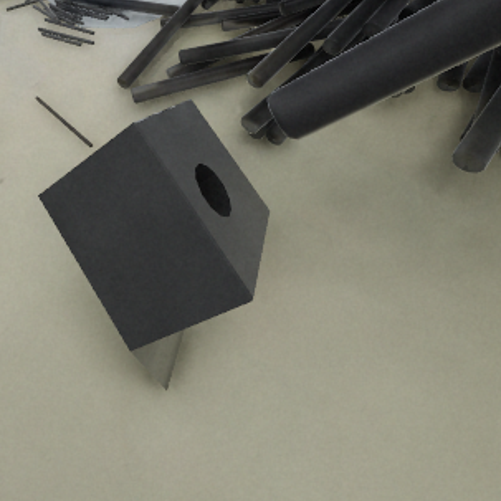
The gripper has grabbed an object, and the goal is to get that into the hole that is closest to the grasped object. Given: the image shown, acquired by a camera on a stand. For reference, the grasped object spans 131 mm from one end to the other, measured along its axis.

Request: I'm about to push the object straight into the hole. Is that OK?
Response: Not yet. Tilt the object's back end 5 deg toward the top of the picture, pivoting on its leading end. Shift the object 0.5 cm toward the bottom of the picture and 0.2 cm to the far side. Then guide it straight in.
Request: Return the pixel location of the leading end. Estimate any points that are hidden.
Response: (278, 119)
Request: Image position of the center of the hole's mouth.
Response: (213, 189)
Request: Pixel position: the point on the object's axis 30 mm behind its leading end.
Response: (434, 39)
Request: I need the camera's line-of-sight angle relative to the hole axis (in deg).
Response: 66 deg
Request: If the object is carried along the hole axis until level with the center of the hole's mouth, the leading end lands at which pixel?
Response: (197, 170)
